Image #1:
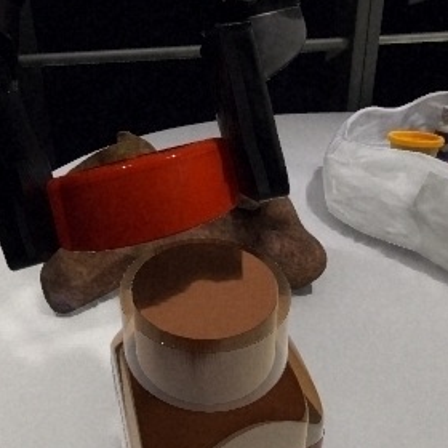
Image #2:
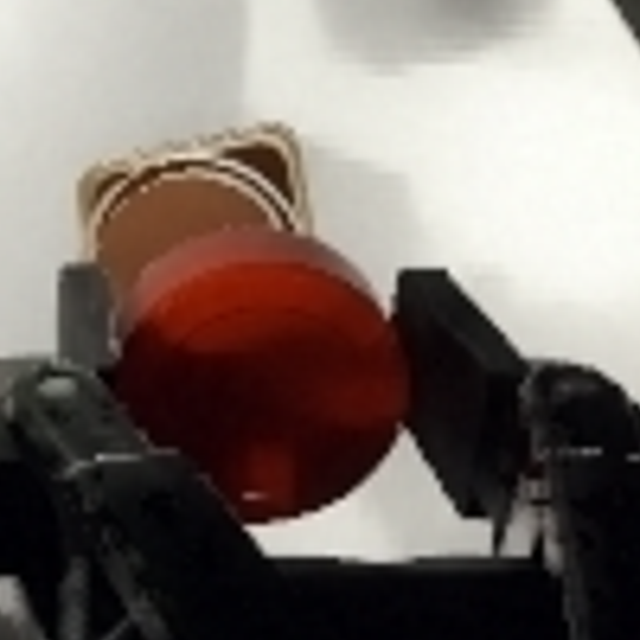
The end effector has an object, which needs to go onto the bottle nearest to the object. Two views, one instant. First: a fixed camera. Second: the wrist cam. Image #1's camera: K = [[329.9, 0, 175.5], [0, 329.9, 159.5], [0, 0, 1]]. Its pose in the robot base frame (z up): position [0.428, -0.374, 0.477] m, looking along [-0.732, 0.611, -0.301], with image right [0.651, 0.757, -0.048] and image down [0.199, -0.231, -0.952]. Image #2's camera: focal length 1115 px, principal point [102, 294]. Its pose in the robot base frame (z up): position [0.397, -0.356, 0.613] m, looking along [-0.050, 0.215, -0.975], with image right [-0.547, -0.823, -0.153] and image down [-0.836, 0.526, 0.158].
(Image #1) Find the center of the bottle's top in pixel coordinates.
[202, 280]
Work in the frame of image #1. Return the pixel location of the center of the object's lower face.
[151, 216]
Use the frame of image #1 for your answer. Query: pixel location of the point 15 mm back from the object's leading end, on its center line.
[136, 157]
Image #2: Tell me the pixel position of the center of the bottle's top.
[190, 273]
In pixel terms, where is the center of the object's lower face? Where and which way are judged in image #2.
[248, 357]
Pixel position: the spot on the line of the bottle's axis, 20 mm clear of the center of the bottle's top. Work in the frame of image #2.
[180, 292]
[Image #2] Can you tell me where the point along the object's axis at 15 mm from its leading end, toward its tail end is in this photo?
[262, 405]
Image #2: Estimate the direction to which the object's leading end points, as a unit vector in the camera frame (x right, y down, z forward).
[-0.02, -0.41, 0.91]
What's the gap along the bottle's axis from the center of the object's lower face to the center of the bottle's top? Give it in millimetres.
12 mm
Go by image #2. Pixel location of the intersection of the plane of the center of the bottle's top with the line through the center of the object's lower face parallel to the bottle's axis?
[250, 342]
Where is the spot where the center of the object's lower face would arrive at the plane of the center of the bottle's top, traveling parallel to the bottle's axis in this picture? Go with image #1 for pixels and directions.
[155, 256]
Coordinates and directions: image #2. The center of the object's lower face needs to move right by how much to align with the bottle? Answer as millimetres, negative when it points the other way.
-10
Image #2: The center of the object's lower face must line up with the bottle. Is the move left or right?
Left
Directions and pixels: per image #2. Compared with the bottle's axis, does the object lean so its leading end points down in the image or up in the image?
Up
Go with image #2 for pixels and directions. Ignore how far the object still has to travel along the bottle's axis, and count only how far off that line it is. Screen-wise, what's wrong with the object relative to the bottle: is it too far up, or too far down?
It's too far down on the screen.
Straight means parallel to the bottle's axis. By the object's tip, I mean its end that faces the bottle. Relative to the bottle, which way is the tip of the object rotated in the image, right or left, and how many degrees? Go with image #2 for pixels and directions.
Left, 9 degrees
